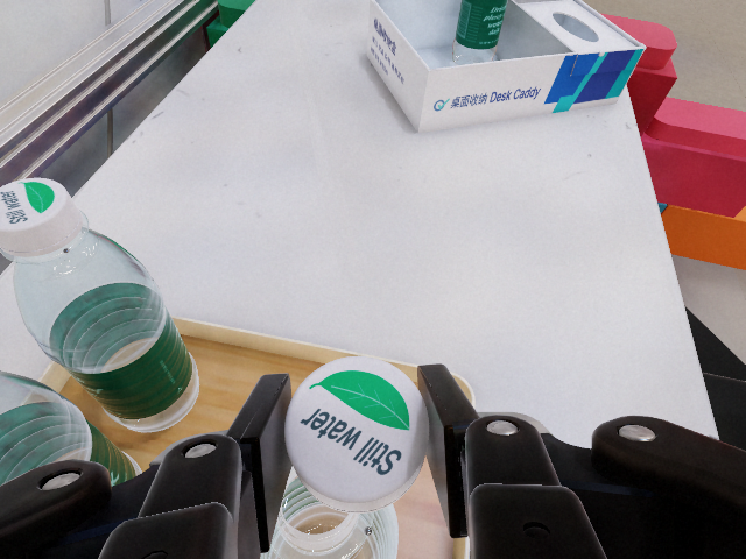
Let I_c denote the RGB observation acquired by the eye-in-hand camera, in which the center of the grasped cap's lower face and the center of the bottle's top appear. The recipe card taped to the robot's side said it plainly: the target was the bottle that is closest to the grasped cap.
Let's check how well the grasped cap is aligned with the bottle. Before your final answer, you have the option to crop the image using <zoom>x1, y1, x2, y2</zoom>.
<zoom>210, 289, 480, 559</zoom>
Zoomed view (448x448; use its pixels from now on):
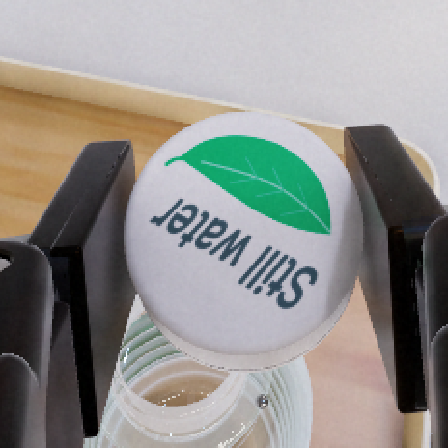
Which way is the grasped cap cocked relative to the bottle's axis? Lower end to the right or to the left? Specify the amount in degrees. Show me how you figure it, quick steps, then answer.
Lower end at (246, 249)
10 mm back along its center line: (244, 231)
If it were straight, that would be at (249, 224)
The difference has a component of 4.8 px to the left
At about 7.28 px/mm, that's 4.8 / 7.28 = 0.7 mm
Its tail end leans asin(0.7 / 10) = 4° that way, so its lower end points to the right
Answer: Right, 4°
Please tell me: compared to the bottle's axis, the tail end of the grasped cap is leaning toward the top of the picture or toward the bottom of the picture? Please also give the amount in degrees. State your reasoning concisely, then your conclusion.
Lower end at (246, 249)
10 mm back along its center line: (244, 231)
If it were straight, that would be at (249, 224)
The difference has a component of 7.4 px toward the bottom of the picture
At about 7.16 px/mm, that's 7.4 / 7.16 = 1.0 mm
Its tail end leans asin(1.0 / 10) = 6° that way, so its lower end points toward the top of the picture
Answer: Down, 6°
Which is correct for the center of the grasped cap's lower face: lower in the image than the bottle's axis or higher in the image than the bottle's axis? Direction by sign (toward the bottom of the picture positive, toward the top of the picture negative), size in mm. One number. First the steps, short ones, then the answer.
Lower end at (246, 249), bottle at (176, 333)
Gap along the axis ≈ 25.2 mm
Pushed straight on, it lands at (240, 299)
Its miss has a component of 35.6 px toward the top of the picture
Scale that way ≈ 6.17 px/mm
Offset = 35.6 / 6.17 = 5.8 mm
Answer: -5.8
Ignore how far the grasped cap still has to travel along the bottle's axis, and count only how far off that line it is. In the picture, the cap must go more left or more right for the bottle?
More left
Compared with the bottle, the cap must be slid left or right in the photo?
Left
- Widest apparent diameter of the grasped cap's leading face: 230 px
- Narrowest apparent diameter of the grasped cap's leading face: 221 px
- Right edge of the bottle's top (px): (252, 335)
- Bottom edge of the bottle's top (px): (170, 420)
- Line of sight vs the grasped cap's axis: 13°
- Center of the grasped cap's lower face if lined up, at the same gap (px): (171, 288)
